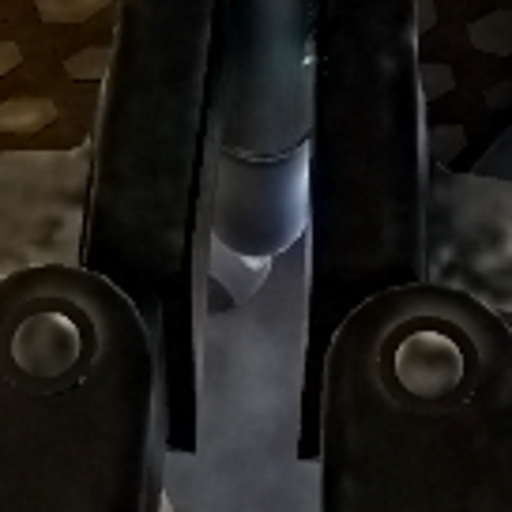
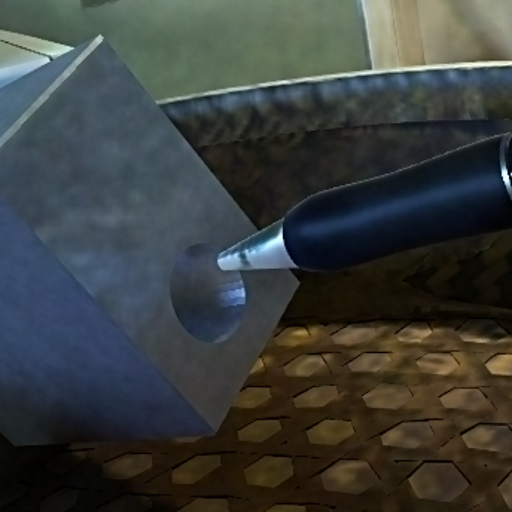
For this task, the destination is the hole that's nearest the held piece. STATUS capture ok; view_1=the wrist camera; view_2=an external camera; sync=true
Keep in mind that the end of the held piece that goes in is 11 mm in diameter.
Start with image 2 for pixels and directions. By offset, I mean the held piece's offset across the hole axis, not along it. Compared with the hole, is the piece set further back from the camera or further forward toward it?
Further forward

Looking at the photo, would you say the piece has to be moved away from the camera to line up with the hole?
Yes

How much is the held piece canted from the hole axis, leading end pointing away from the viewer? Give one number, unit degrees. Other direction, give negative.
-5.8

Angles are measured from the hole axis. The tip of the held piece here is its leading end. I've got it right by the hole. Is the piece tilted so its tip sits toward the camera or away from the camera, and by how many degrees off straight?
Tip toward the camera, 5.8°

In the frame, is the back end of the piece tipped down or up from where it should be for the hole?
up

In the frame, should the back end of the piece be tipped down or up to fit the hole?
down
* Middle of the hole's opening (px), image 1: [204, 243]
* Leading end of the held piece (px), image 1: [254, 257]
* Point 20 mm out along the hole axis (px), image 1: [223, 181]
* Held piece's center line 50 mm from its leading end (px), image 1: [261, 91]
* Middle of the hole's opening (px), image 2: [208, 292]
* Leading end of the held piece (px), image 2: [223, 261]
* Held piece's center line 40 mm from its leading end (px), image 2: [464, 193]
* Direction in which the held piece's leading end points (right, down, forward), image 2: [-0.75, 0.26, 0.61]
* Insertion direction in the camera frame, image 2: [-0.69, 0.22, 0.69]
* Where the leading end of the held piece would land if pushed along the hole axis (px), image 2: [179, 271]
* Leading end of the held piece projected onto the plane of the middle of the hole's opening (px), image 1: [244, 286]

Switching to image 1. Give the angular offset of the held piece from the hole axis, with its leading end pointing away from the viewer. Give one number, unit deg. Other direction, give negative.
3.2

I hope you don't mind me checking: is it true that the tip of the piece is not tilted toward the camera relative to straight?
Yes
